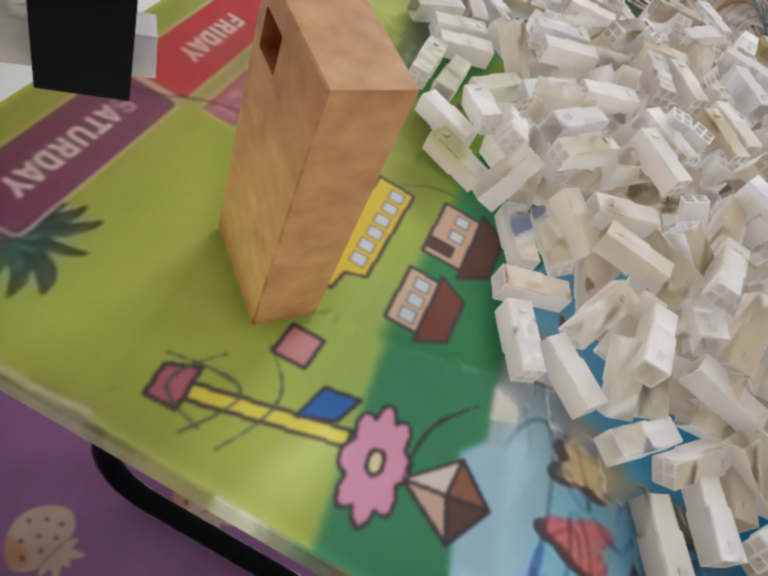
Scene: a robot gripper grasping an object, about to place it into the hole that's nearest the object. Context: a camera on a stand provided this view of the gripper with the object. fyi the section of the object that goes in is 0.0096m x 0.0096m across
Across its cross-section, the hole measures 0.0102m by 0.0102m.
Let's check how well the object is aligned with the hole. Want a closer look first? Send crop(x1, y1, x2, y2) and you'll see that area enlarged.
crop(0, 0, 420, 420)
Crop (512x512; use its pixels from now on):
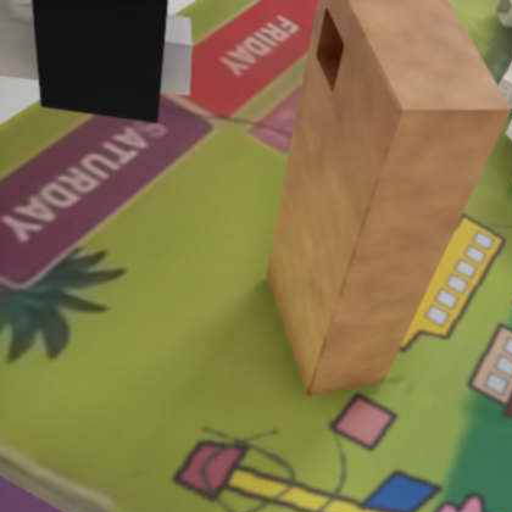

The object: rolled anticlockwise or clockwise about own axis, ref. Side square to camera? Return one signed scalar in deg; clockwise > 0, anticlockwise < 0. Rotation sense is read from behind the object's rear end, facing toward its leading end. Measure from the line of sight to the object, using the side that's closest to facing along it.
31.3

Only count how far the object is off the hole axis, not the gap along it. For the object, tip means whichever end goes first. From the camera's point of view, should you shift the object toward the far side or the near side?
The far side

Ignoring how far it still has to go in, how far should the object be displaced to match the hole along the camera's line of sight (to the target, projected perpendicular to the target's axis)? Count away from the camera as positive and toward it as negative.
+2.7 mm

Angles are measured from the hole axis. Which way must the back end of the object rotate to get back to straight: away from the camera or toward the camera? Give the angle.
Toward the camera, 8.4°

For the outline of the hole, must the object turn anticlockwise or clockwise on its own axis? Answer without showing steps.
clockwise

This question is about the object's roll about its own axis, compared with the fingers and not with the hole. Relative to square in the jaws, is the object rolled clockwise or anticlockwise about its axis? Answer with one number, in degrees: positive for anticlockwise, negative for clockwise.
6.7

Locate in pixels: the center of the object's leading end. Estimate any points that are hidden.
(190, 57)

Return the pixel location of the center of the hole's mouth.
(329, 50)

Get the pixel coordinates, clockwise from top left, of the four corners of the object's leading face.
(190, 16), (192, 47), (189, 97), (188, 66)

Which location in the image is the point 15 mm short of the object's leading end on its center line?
(83, 41)

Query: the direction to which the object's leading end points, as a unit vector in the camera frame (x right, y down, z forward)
[0.92, 0.00, 0.39]

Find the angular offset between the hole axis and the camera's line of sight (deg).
69.8 degrees

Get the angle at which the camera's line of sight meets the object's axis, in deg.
87.4 degrees

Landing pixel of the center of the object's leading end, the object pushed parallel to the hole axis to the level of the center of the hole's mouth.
(335, 60)

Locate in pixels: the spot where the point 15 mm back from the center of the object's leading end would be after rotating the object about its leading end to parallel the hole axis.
(84, 54)
